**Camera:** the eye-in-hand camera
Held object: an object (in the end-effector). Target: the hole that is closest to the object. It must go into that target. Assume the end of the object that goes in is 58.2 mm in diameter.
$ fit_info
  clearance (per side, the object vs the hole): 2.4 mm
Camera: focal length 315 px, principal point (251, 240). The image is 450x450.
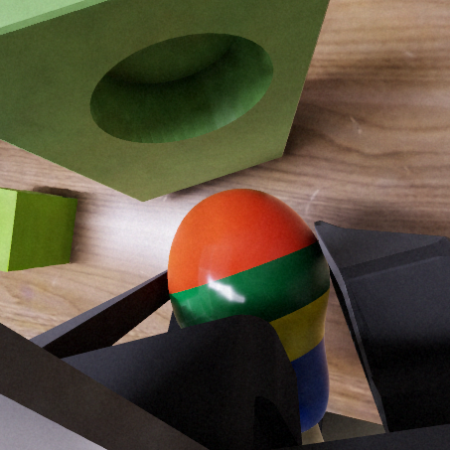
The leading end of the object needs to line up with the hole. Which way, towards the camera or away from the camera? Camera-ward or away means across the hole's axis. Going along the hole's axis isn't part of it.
Towards
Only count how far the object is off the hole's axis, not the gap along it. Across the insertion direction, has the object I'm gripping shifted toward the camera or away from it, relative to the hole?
It has shifted away from the camera.
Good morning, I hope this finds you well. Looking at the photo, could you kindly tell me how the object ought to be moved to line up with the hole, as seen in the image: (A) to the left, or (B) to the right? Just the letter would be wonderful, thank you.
A
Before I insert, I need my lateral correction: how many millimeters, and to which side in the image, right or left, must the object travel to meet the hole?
0.7 mm, left
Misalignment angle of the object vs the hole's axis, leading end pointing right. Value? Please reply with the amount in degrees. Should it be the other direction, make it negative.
-1
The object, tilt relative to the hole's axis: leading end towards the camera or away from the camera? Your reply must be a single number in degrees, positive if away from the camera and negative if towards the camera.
-1
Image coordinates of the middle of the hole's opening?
(187, 101)
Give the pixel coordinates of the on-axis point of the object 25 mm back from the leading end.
(240, 255)
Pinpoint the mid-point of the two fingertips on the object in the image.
(251, 255)
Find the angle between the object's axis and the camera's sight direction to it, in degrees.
79
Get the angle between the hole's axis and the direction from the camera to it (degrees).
62
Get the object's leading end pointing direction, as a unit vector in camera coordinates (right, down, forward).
[-0.33, -0.95, 0.02]
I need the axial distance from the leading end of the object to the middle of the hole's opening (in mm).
31.5
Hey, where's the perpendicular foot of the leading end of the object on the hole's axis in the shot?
(215, 187)
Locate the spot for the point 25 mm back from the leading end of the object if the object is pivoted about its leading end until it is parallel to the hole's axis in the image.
(239, 255)
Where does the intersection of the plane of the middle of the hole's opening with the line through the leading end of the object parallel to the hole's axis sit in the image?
(194, 117)
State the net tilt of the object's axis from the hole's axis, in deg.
1
